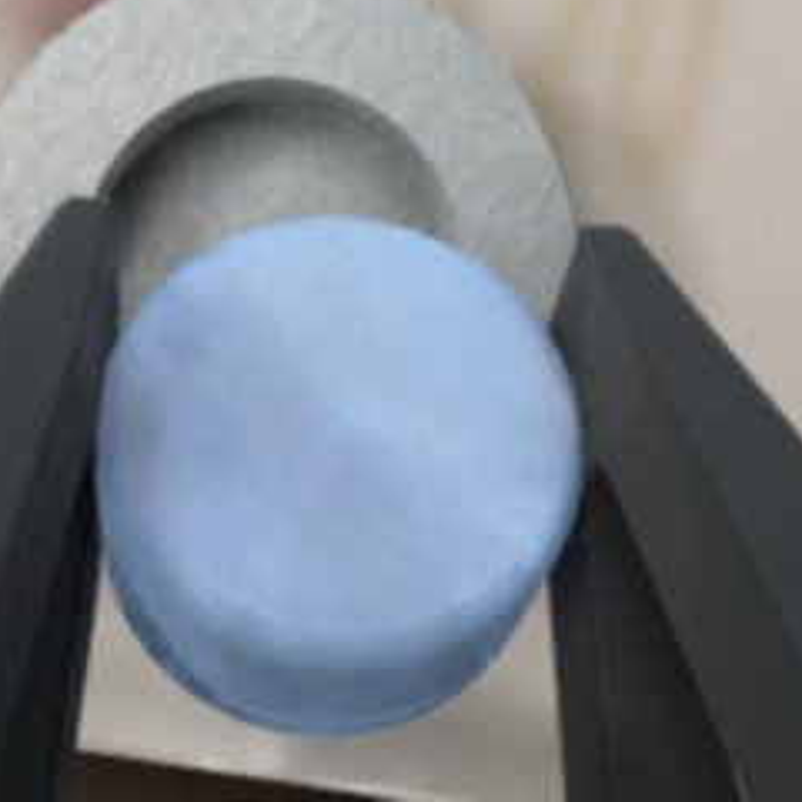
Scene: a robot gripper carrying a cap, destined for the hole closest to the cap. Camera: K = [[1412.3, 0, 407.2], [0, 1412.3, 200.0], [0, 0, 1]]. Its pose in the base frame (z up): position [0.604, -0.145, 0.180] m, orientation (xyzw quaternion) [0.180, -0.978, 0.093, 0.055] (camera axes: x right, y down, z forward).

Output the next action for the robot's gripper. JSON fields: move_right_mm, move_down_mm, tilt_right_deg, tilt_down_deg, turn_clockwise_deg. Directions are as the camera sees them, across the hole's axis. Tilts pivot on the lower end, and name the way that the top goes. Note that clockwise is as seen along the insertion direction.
{"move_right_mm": -2.3, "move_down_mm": -21.5, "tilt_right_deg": 0, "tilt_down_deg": 25, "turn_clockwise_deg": 0}
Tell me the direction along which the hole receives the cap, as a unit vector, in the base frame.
[0.00, 0.00, -1.00]
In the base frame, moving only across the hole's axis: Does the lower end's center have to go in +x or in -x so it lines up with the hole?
+x
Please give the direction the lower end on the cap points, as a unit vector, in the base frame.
[-0.14, 0.40, -0.91]
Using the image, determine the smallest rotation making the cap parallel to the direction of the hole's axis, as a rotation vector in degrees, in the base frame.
[-23, -8, 0]
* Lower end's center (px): (324, 512)
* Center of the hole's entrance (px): (274, 261)
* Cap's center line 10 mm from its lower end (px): (337, 453)
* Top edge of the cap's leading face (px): (319, 321)
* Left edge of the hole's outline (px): (80, 258)
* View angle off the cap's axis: 22 degrees
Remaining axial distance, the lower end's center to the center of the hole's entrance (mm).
Hard to tell when looking along the axis: probably 30 to 45 mm. A look from the side would help.
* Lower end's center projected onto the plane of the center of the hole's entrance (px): (295, 494)
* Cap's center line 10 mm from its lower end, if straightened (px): (337, 521)
